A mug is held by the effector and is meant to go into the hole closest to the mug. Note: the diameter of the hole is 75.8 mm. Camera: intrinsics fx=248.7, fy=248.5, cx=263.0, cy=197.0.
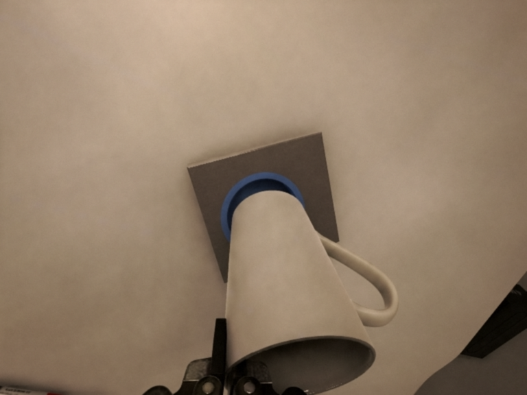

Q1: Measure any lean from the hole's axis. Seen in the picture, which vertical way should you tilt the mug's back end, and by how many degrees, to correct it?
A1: Up, 24°
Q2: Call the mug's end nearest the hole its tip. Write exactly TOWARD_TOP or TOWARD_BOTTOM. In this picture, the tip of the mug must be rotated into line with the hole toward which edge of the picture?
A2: TOWARD_BOTTOM
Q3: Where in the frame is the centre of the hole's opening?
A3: [264, 215]
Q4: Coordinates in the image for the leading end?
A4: [268, 220]
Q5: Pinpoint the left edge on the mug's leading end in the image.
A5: [231, 219]
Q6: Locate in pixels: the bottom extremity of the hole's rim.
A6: [264, 250]
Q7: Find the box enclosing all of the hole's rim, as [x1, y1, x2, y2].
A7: [227, 178, 299, 250]
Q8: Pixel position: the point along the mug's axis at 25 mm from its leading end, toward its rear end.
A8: [272, 238]
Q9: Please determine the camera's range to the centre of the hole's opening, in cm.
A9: 25.3 cm
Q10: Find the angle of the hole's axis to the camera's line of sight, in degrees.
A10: 23
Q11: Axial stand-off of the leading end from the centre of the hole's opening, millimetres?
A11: Can't tell exactly from this far: probably 2 to 28 mm. A closer look would help.
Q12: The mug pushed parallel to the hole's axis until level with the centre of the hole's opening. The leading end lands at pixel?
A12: [264, 215]
